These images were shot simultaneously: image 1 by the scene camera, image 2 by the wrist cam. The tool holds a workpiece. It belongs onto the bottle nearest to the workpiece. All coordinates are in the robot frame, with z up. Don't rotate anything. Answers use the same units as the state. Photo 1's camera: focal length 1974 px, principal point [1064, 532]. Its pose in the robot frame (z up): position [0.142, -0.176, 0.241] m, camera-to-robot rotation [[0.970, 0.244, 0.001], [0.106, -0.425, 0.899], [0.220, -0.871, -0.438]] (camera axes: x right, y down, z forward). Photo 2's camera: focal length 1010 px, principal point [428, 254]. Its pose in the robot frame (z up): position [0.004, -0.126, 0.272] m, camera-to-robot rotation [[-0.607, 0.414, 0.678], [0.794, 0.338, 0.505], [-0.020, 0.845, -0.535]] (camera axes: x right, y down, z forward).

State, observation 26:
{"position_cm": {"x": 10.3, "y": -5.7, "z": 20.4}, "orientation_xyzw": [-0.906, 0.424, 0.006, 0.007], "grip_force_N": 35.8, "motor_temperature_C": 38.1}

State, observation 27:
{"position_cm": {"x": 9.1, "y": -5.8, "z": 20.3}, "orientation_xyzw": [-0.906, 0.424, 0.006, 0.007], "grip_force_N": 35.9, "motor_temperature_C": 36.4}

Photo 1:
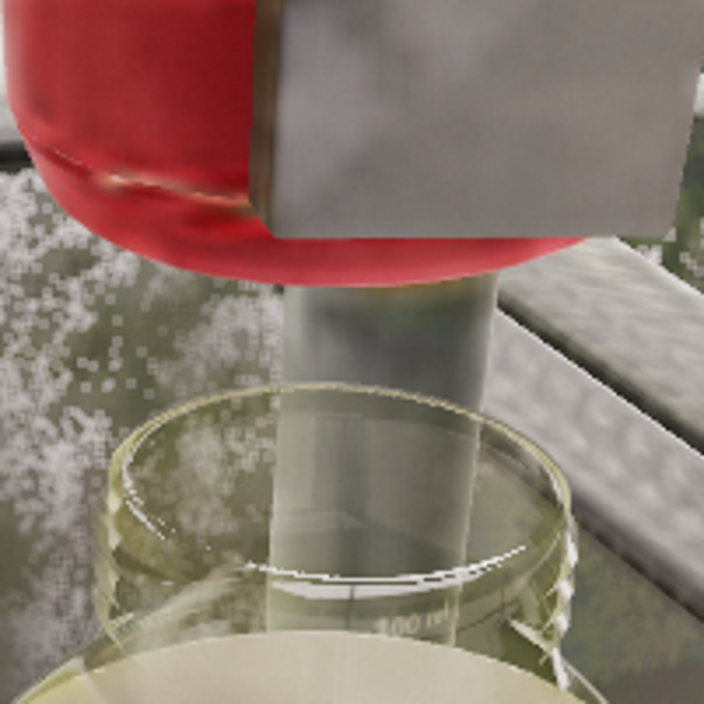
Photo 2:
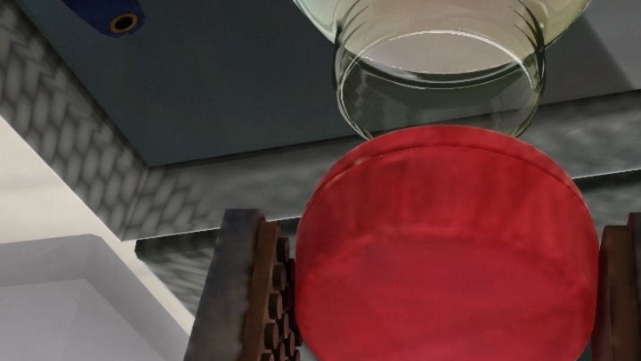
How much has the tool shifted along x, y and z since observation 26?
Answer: {"x": -1.2, "y": -0.1, "z": -0.1}

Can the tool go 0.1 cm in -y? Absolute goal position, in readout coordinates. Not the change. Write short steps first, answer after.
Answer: Now at {"x": 9.1, "y": -5.8, "z": 20.3}
Move by {"x": 0.0, "y": -0.1, "z": 0.0}
x: 9.1 + 0.0 = 9.1
y: -5.8 - 0.1 = -5.9
z: 20.3 + 0.0 = 20.3
Answer: {"x": 9.1, "y": -5.9, "z": 20.3}

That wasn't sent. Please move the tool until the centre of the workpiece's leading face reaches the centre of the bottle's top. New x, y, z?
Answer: {"x": 9.2, "y": -5.9, "z": 18.1}
